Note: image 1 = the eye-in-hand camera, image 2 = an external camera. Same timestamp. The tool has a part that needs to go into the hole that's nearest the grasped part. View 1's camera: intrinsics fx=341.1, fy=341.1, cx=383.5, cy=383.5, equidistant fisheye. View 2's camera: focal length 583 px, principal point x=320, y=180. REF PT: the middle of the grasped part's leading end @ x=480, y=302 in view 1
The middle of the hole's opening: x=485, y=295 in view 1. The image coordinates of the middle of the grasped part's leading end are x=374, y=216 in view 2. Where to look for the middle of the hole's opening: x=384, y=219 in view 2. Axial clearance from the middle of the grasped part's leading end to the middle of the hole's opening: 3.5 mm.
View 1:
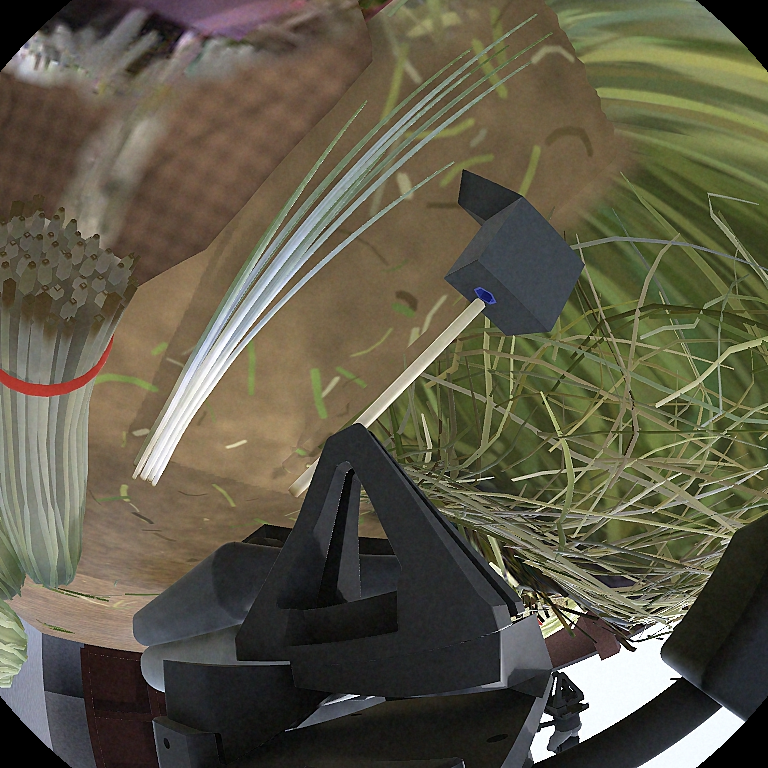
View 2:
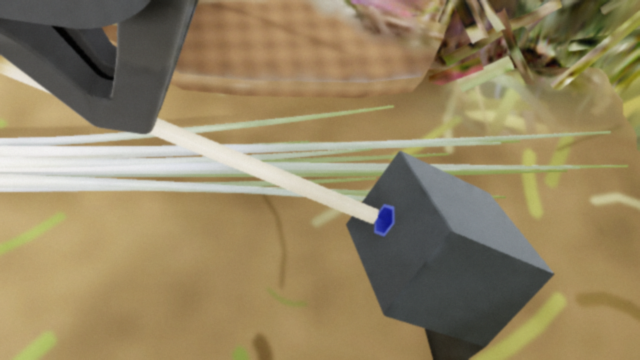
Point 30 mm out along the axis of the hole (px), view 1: x=443, y=357
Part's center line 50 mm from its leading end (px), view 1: x=388, y=396
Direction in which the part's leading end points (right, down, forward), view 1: [0.70, -0.71, 0.06]
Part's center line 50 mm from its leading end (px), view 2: x=204, y=146
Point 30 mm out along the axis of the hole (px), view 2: x=293, y=183
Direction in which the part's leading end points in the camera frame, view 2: [0.88, 0.37, 0.30]
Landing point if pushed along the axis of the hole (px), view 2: x=384, y=220
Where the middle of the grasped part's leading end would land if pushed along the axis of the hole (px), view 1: x=485, y=295
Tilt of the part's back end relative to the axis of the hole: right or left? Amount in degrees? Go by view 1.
Left, 9.3°
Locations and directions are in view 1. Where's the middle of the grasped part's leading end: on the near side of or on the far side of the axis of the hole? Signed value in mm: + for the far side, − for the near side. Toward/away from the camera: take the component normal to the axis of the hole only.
0.1
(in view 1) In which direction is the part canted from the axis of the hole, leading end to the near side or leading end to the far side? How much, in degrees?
Near side, 0.7°
